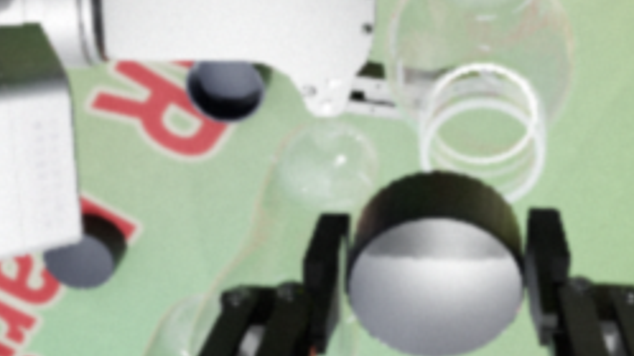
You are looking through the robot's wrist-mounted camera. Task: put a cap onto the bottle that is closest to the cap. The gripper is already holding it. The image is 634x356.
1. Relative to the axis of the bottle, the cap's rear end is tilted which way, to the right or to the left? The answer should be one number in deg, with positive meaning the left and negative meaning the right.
0
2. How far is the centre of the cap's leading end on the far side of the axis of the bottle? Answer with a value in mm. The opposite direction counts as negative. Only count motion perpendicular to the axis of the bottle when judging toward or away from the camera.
9.6
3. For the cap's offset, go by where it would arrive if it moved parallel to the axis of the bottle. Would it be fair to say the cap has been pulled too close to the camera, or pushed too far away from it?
pushed
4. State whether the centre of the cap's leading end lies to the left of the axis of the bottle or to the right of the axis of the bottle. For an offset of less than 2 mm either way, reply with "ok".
left
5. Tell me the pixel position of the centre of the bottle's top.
(482, 157)
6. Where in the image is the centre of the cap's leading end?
(438, 242)
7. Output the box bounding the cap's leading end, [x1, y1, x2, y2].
[354, 170, 521, 308]
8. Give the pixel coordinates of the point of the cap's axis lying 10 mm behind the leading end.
(436, 268)
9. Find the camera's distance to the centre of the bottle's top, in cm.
21.9 cm
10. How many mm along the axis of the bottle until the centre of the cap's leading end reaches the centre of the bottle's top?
23.9 mm
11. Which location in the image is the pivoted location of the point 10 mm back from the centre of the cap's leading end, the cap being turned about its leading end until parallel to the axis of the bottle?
(436, 268)
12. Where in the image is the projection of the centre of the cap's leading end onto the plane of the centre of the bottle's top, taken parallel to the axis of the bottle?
(441, 188)
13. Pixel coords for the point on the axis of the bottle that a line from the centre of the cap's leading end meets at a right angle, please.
(484, 208)
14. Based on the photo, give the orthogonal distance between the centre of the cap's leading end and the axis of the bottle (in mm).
14.5
